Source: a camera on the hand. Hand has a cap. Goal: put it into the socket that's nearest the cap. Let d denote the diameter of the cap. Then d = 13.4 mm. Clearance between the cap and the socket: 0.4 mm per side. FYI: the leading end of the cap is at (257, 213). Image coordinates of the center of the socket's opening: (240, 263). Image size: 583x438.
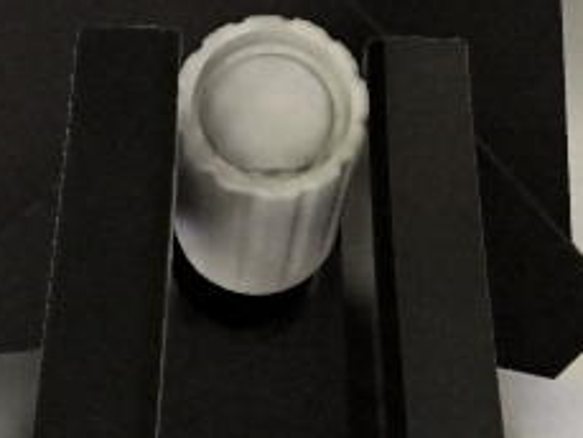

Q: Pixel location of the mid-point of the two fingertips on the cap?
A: (264, 111)

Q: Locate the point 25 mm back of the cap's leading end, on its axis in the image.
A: (270, 115)

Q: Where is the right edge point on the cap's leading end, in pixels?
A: (339, 214)

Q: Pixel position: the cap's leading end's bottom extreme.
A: (257, 295)

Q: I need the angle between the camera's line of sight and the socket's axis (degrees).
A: 3°

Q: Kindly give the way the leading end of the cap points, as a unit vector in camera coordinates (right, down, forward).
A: [-0.11, 0.39, 0.91]

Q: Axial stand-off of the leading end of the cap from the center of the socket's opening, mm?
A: Unclear when looking along the axis: roughly 4 to 20 mm. A side view would help.

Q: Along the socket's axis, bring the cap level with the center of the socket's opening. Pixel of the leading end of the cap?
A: (258, 210)

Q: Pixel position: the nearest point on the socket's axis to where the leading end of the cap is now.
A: (236, 270)

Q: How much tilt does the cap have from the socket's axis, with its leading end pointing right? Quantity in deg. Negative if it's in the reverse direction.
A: -3

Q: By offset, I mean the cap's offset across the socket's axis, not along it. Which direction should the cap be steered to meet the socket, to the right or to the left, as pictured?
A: It should be steered to the left.

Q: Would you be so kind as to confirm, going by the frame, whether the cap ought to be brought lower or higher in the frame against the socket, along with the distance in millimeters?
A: Lower, 4.6 mm

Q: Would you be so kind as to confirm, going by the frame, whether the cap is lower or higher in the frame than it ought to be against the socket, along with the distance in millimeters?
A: Higher, 4.6 mm

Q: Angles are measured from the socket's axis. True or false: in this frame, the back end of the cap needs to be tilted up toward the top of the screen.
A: False

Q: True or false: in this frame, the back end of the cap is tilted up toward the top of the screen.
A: True
